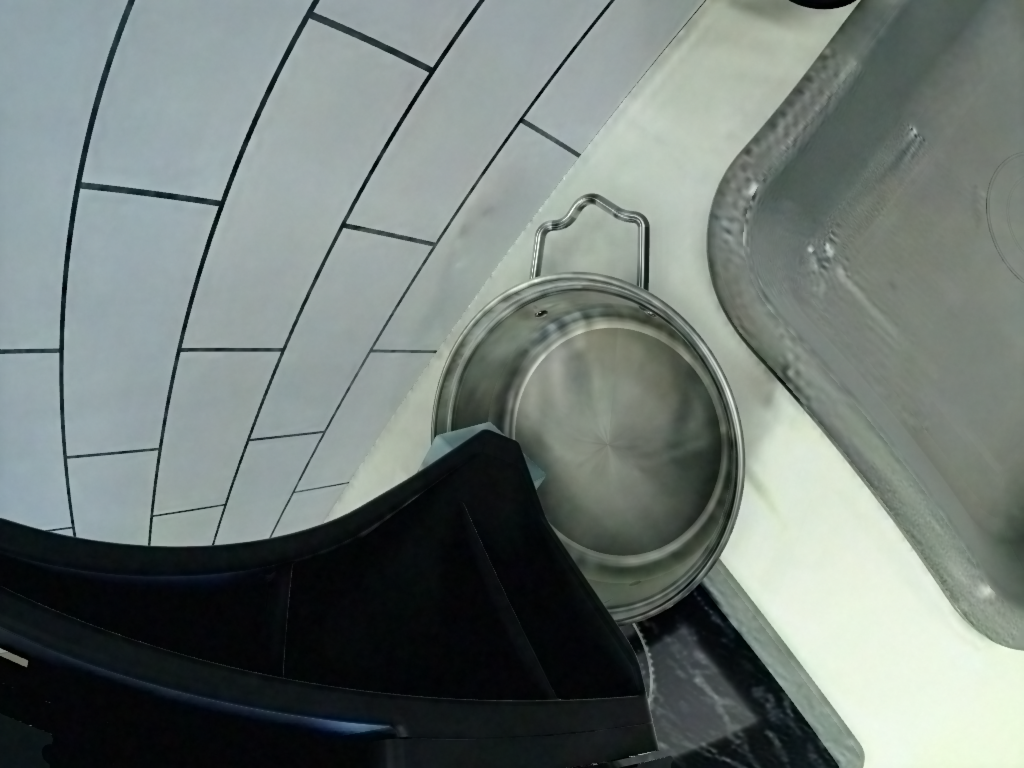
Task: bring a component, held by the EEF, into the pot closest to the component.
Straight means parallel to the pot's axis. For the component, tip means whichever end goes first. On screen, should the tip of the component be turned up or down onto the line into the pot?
down

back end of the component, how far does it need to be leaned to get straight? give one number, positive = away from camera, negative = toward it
+2°

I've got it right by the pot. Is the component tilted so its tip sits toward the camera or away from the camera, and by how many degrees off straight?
Tip away from the camera, 2°

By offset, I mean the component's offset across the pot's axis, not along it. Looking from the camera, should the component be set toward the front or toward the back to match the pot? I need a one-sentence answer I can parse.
It should be set toward the front.

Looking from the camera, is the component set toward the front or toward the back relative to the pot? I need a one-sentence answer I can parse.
It is set toward the back.

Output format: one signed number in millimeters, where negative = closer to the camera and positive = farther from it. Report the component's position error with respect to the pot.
20.4
